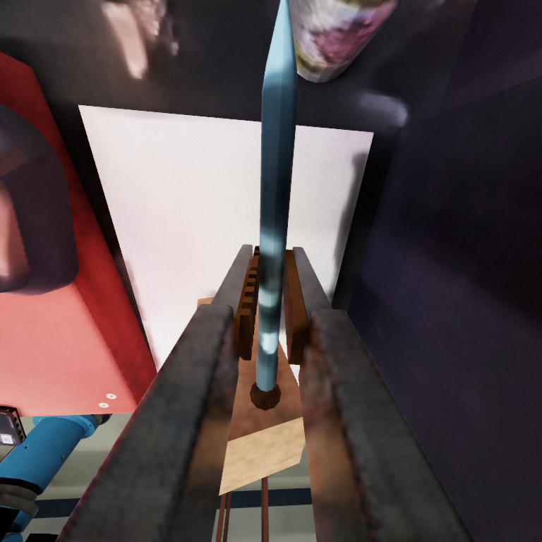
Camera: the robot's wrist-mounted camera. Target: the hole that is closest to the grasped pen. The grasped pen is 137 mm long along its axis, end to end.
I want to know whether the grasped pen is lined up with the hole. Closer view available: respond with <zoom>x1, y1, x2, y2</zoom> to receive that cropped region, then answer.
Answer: <zoom>220, 340, 320, 440</zoom>
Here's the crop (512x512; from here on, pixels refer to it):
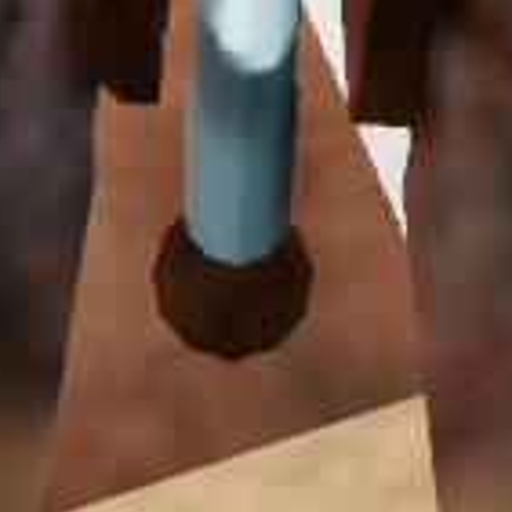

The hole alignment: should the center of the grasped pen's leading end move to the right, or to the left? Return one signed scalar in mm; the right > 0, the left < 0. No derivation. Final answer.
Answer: 0

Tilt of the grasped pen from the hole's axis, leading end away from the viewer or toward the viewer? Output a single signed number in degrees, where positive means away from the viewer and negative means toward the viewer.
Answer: -1

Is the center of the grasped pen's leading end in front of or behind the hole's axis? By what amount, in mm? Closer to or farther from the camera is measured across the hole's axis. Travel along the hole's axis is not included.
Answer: behind, 4 mm

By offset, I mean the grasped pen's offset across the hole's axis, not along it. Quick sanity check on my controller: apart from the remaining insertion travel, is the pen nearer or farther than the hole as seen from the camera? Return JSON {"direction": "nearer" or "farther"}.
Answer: {"direction": "farther"}
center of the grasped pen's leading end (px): (237, 219)
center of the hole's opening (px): (232, 271)
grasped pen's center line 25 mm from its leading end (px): (245, 47)
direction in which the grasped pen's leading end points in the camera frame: [-0.04, 0.91, 0.42]
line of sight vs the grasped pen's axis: 34 degrees
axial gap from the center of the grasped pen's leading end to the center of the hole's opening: 2 mm
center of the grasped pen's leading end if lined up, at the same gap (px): (233, 260)
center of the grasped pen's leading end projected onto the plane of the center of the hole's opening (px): (236, 230)
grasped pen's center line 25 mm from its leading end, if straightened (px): (246, 50)
